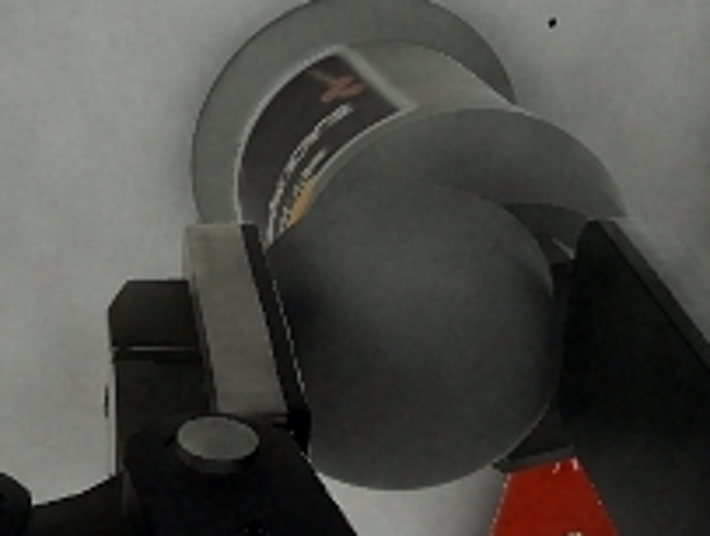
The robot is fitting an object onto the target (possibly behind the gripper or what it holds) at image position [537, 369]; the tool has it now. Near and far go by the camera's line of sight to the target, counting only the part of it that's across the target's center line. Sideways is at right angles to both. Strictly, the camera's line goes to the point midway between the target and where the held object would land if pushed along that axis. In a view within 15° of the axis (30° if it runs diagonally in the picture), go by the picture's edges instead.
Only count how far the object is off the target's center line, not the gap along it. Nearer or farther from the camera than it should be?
nearer
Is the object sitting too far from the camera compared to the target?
No
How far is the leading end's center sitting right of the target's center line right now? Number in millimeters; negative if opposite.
-7.9
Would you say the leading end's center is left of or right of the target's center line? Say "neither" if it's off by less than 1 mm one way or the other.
Left
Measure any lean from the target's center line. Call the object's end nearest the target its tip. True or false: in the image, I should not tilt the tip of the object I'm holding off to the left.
False
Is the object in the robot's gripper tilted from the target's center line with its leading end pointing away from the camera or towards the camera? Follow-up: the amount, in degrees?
Towards, 5°
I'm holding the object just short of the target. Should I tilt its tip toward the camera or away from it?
Away from the camera.
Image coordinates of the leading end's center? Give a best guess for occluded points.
(394, 320)
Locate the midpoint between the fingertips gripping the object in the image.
(408, 321)
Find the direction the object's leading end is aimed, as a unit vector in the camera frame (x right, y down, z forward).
[-0.02, -0.54, 0.84]
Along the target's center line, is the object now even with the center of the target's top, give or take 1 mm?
No
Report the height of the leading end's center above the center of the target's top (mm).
8.1 mm
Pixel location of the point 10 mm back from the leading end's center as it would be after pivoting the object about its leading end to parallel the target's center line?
(427, 366)
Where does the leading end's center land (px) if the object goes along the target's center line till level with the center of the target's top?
(369, 286)
